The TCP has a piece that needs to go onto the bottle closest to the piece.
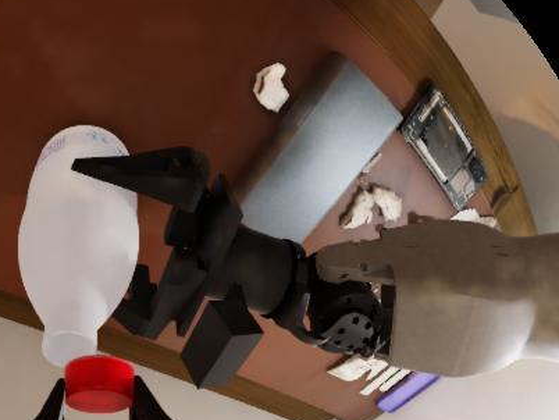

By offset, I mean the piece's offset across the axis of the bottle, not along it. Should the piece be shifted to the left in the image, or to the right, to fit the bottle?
It should be shifted to the left.
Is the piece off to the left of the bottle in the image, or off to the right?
It's off to the right.
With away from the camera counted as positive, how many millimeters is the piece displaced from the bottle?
4.3 mm
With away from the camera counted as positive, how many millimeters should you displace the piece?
-4.3 mm
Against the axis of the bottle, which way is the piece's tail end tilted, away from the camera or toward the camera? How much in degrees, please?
Away, 15 degrees
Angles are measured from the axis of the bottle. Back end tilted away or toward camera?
away
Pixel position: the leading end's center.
(99, 370)
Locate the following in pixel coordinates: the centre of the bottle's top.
(69, 350)
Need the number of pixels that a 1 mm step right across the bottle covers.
2.2
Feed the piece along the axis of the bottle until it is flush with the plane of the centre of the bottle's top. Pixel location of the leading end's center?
(99, 358)
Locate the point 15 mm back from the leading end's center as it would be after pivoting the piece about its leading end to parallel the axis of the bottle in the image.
(98, 397)
